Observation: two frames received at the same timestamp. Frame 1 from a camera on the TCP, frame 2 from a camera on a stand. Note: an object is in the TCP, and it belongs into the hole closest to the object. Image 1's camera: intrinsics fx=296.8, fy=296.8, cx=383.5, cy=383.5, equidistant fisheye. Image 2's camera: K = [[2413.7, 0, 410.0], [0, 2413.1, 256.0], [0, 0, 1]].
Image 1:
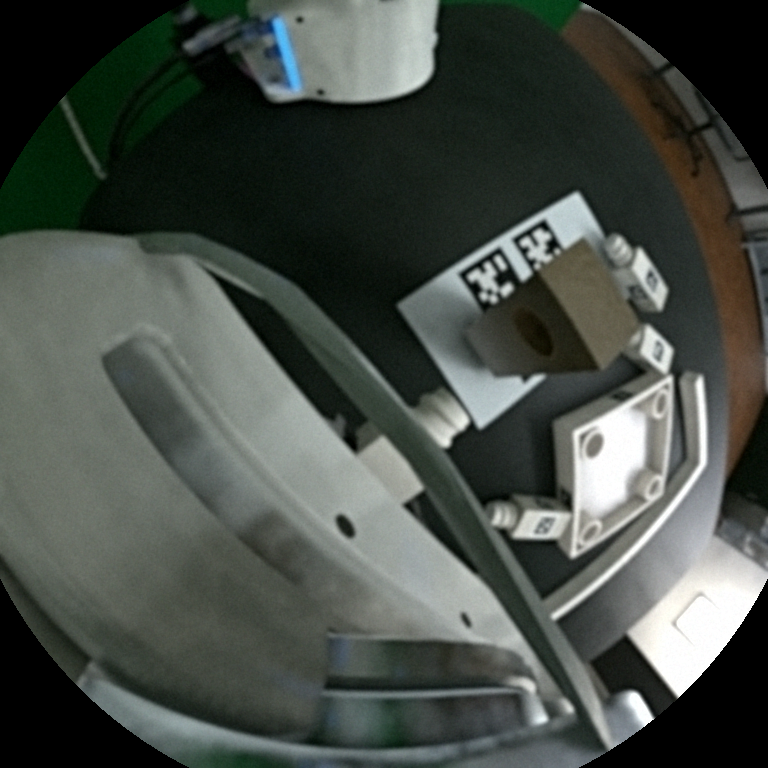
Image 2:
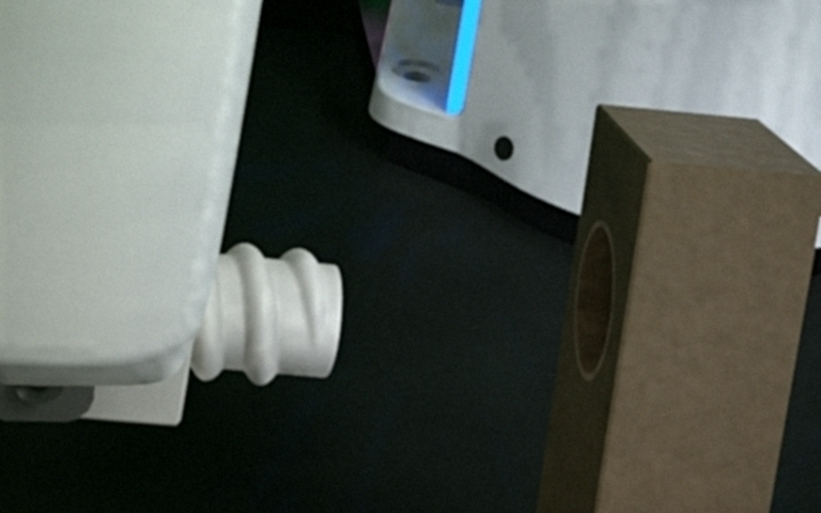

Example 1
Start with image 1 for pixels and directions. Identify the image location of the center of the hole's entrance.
[533, 332]

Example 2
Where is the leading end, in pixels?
[455, 404]

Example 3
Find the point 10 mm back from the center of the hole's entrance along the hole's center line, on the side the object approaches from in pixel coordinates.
[517, 344]

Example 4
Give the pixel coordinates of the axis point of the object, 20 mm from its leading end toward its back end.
[419, 433]

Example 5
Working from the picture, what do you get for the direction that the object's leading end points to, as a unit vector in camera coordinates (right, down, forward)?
[0.78, -0.62, -0.01]

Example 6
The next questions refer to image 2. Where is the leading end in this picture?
[330, 321]

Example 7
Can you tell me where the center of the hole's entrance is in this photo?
[594, 300]

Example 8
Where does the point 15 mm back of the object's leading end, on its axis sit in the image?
[246, 313]

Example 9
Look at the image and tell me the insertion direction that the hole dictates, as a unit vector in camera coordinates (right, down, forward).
[0.98, 0.08, 0.16]

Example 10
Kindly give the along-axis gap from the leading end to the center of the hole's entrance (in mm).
47.7

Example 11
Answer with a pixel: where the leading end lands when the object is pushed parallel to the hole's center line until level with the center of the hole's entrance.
[594, 342]

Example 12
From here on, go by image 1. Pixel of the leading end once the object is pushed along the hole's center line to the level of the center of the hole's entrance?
[533, 343]

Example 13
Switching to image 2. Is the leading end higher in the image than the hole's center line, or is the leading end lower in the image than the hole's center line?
Lower

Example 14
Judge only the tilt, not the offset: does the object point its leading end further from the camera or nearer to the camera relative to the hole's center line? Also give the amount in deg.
2.9° further

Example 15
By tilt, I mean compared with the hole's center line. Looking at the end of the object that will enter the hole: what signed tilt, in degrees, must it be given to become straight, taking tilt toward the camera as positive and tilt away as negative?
2.9°

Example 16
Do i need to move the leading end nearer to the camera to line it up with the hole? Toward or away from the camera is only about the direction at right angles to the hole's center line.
No

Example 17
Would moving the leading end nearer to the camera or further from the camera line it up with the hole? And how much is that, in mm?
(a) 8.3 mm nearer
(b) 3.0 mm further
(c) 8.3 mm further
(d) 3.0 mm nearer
b
